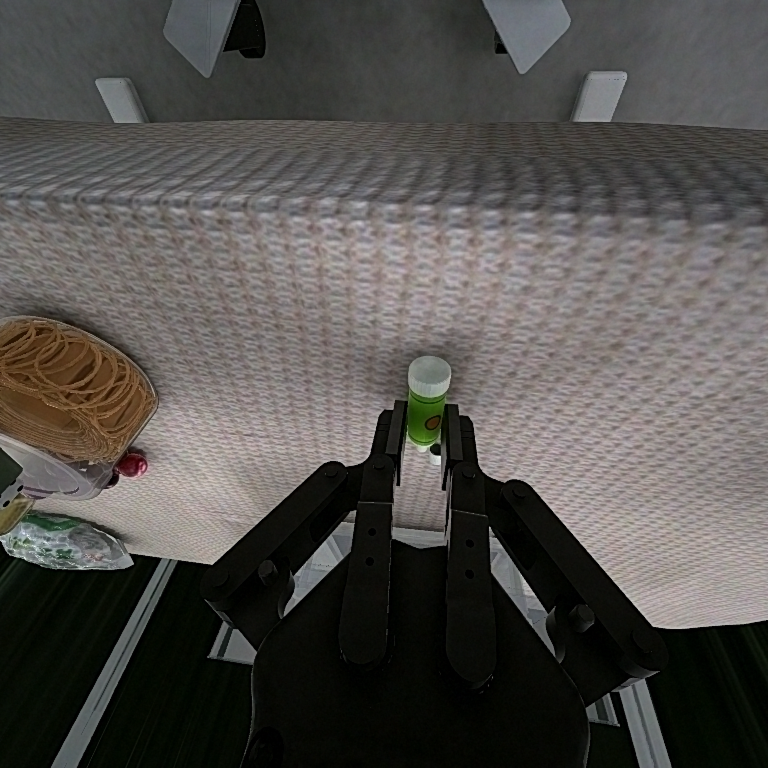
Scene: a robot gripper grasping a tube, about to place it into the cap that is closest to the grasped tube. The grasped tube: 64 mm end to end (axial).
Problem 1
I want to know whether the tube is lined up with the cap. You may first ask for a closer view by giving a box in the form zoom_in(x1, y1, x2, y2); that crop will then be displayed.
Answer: zoom_in(370, 390, 470, 490)
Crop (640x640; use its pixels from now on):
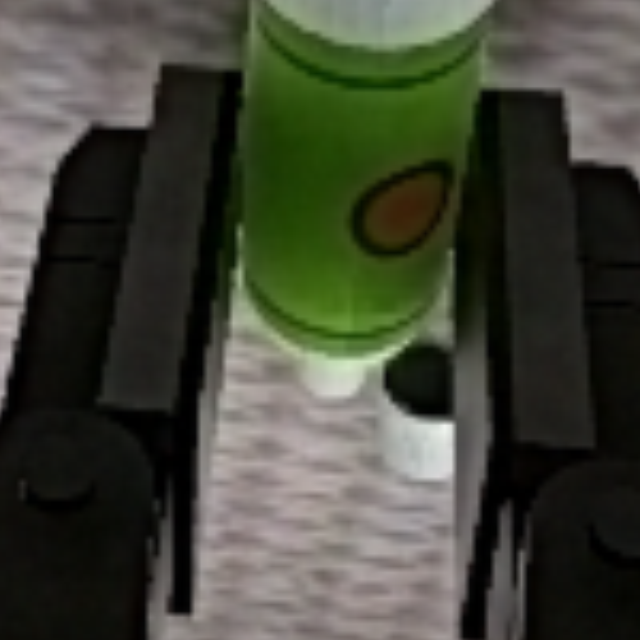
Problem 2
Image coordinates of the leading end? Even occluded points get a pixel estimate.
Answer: [330, 368]
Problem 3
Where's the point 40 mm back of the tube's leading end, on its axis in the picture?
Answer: [360, 88]
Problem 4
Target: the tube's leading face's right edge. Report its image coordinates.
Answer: [366, 374]
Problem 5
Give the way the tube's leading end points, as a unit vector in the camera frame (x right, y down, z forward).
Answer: [0.03, 0.68, 0.73]
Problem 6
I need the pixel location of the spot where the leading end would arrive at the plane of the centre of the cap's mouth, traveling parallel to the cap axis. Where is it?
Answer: [326, 413]
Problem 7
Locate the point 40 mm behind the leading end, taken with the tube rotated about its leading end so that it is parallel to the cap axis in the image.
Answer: [355, 90]
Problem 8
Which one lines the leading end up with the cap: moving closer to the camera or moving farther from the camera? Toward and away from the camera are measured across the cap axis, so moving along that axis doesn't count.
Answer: Farther
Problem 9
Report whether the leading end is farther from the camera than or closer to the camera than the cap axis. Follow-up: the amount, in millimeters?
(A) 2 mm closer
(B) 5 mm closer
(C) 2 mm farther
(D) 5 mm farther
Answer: B
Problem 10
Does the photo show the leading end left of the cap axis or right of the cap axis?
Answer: Left
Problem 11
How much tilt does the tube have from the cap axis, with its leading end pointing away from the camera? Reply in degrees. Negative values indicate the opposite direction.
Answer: 0
